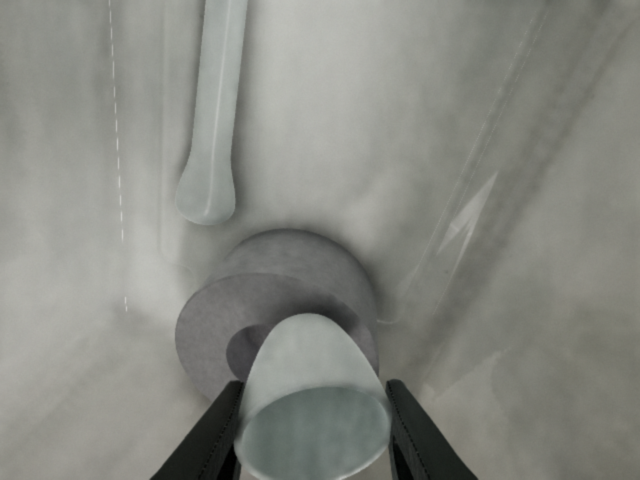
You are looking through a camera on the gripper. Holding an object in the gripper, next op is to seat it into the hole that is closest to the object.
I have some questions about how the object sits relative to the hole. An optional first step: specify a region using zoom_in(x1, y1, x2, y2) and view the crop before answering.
zoom_in(130, 130, 480, 480)
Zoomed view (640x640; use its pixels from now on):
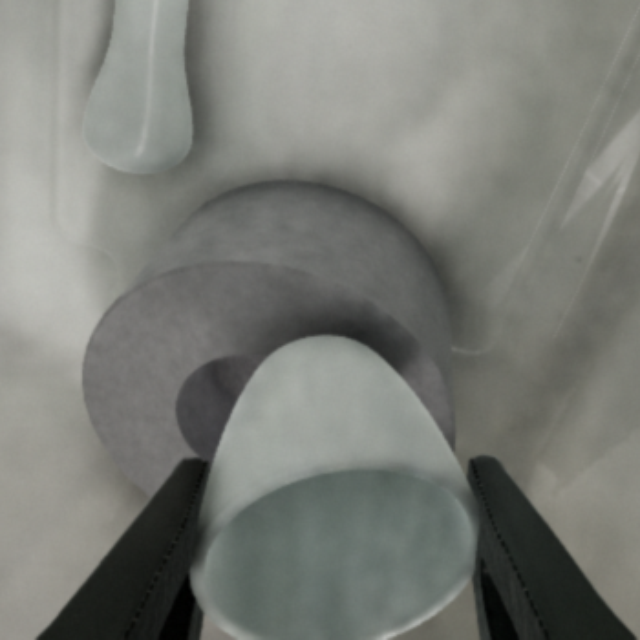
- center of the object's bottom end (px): (319,386)
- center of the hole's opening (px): (262,426)
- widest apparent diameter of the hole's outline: 180 px
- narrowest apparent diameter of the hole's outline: 128 px
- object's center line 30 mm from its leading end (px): (336,520)
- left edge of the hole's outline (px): (176,400)
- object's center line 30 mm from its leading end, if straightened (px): (286,520)
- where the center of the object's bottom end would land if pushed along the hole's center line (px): (323,370)
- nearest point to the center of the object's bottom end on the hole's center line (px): (256,443)
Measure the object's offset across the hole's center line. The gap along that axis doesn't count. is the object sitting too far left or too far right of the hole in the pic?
too far right
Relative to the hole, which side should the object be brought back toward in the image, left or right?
Left
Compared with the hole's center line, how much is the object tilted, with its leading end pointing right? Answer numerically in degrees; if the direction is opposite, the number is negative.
-15
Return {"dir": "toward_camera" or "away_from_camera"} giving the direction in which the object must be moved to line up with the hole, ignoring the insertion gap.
{"dir": "away_from_camera"}
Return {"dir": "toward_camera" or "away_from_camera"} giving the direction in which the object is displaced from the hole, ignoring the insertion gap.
{"dir": "toward_camera"}
